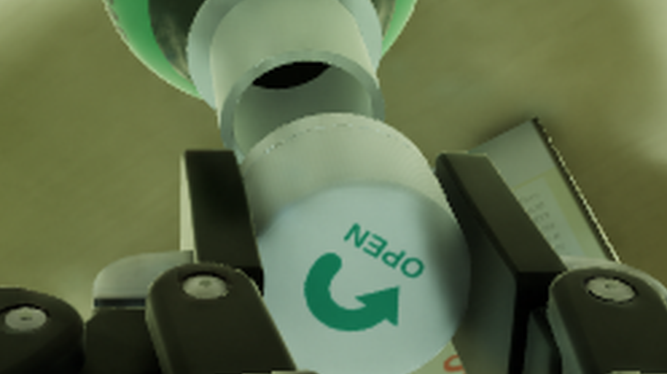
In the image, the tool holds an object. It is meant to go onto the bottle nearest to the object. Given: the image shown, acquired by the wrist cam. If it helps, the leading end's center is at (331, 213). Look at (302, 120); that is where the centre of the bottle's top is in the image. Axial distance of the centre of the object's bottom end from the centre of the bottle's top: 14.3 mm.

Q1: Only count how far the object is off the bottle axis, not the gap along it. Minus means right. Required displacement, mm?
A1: 0.7 mm
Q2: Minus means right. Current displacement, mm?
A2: -0.7 mm
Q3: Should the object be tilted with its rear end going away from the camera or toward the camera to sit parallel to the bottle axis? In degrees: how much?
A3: 12.5° away
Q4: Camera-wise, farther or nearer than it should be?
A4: Farther
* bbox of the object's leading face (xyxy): [224, 112, 437, 308]
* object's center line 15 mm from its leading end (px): (350, 265)
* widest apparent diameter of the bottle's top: 168 px
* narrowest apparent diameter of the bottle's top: 136 px
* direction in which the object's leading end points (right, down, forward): [-0.04, -0.26, 0.96]
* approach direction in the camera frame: [-0.05, -0.46, 0.88]
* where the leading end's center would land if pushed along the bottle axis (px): (315, 152)
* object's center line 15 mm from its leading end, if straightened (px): (350, 287)
